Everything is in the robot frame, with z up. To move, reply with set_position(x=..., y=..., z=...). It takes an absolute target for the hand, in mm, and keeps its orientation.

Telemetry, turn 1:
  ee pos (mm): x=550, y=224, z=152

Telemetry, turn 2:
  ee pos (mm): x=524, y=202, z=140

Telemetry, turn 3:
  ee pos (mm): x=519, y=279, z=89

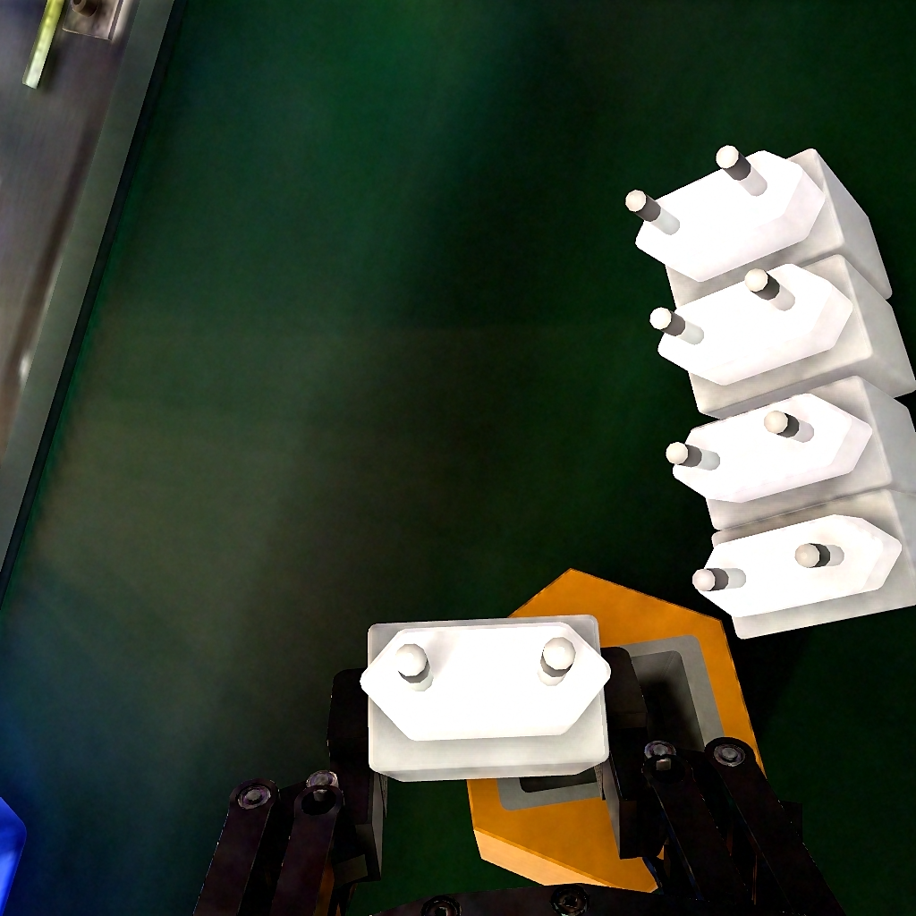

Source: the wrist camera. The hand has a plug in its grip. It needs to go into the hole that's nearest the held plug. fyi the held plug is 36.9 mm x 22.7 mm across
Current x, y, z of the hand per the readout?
x=519, y=279, z=89

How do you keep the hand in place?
set_position(x=519, y=279, z=89)
